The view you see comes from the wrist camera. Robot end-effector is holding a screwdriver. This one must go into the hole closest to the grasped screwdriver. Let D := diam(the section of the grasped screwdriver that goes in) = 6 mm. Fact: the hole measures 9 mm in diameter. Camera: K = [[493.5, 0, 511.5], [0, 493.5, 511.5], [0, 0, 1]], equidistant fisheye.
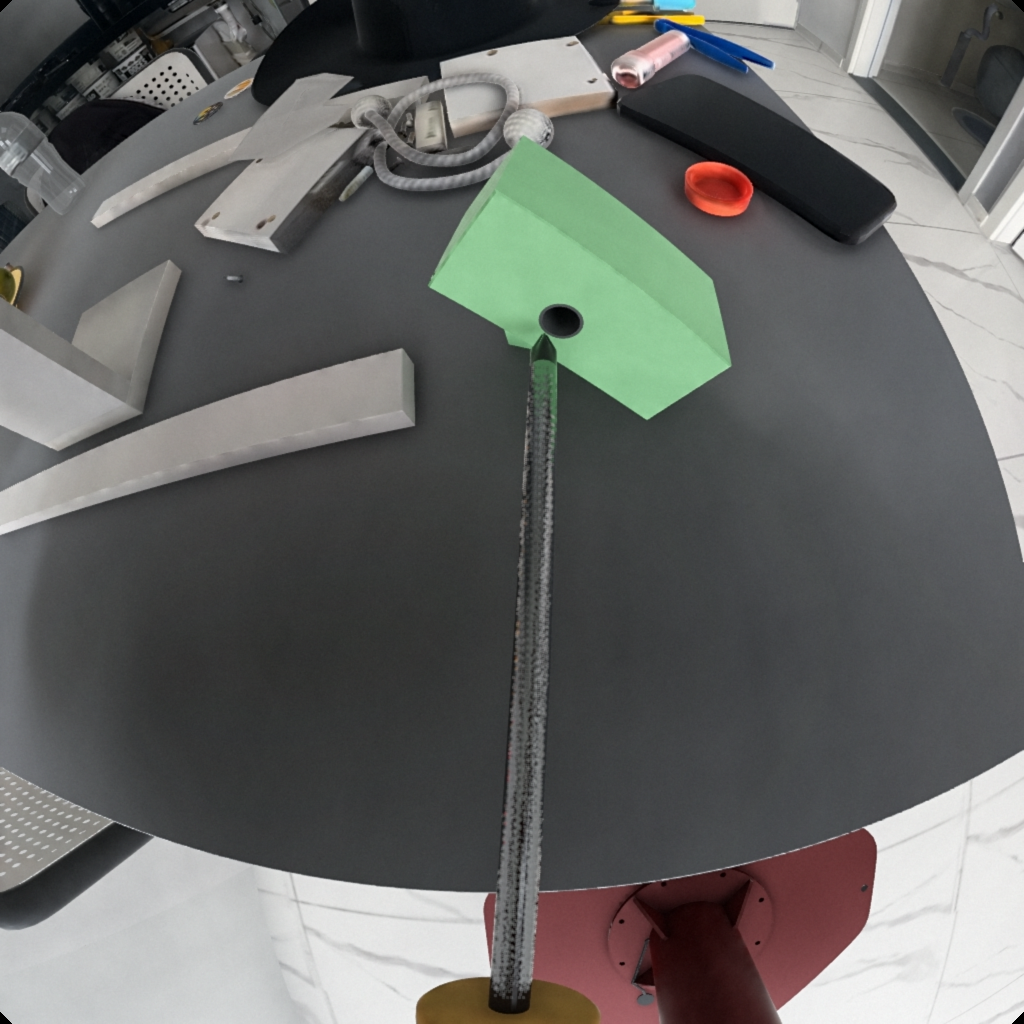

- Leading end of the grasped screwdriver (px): (544, 335)
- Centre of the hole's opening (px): (561, 321)
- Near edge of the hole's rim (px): (563, 306)
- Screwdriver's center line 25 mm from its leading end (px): (541, 413)
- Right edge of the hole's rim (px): (580, 324)
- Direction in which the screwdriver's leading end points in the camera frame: [0.06, -0.86, 0.50]
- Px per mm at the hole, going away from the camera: 3.3
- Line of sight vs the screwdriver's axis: 39°
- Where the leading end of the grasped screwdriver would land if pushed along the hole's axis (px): (545, 328)
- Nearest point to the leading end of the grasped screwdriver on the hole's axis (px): (559, 328)

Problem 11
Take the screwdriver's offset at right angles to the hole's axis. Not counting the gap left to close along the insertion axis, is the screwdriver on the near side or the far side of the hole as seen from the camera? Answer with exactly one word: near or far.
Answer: far

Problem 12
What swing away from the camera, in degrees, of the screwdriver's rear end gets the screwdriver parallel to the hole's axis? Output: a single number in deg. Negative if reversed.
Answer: 1
